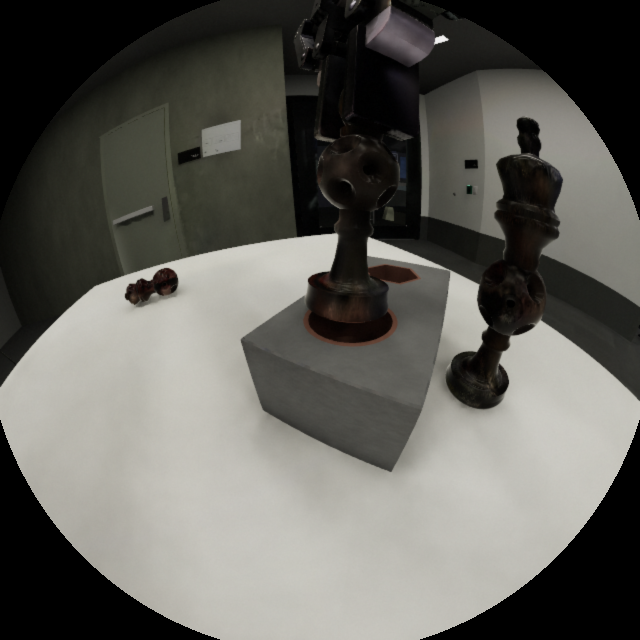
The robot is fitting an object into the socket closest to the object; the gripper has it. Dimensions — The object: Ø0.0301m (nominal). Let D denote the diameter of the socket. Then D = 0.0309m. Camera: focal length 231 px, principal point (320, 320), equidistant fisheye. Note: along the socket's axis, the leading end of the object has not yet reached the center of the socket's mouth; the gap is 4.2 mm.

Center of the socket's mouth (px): (350, 317)
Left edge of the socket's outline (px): (308, 316)
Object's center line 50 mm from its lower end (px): (357, 162)
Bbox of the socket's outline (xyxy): [308, 299, 392, 342]
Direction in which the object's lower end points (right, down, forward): [-0.05, 0.89, 0.46]
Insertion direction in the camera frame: [0.04, 0.86, 0.51]
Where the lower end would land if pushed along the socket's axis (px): (346, 315)
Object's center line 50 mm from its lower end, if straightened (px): (344, 159)

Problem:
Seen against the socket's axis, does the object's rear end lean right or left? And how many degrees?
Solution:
Right, 5 degrees

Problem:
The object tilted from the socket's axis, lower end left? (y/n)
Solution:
Yes

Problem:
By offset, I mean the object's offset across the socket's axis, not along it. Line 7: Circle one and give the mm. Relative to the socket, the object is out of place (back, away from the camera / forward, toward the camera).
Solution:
Back, away from the camera, 1.9 mm

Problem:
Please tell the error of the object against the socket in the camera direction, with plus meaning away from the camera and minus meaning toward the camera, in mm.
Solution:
+1.9 mm

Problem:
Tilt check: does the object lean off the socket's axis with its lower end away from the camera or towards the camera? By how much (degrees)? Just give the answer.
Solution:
Towards, 4 degrees

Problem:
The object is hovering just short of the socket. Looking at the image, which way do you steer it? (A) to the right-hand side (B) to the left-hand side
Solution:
A

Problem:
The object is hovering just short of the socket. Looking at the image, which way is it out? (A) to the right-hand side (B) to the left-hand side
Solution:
B
